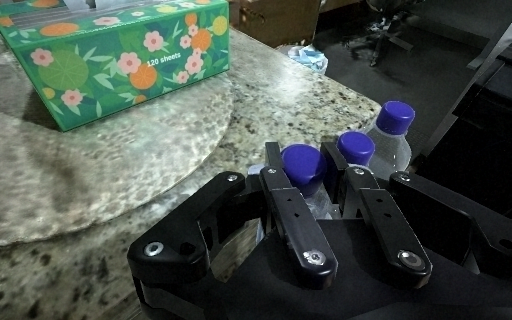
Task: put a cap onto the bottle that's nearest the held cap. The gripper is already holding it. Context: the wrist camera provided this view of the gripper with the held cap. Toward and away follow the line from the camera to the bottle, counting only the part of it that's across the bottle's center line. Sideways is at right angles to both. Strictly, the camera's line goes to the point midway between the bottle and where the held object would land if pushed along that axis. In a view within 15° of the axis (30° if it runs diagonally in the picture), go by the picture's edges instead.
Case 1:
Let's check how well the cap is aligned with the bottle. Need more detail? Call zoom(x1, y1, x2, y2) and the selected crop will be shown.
zoom(240, 120, 360, 240)
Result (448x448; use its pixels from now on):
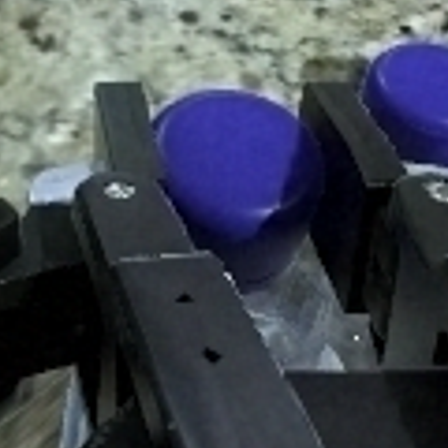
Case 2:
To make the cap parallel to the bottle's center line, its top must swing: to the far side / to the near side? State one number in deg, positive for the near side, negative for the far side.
-3
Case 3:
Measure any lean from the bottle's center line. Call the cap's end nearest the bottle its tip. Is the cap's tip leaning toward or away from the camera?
It's leaning away from the camera.
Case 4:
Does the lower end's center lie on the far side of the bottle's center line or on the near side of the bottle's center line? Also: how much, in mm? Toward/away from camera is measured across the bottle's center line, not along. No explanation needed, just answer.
Far side, 3 mm
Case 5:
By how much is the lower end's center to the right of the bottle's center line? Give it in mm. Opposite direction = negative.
-12
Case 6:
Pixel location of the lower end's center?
(214, 224)
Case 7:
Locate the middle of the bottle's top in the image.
(267, 301)
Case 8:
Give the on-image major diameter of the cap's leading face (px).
173 px
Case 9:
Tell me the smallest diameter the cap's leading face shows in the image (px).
136 px
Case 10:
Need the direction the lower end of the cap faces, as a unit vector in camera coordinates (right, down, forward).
[-0.05, 0.64, 0.77]
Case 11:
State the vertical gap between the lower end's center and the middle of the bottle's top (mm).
12 mm
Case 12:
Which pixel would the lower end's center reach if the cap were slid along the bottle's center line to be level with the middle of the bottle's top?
(203, 266)
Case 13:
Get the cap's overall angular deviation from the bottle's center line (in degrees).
4°
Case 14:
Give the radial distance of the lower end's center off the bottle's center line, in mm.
13 mm
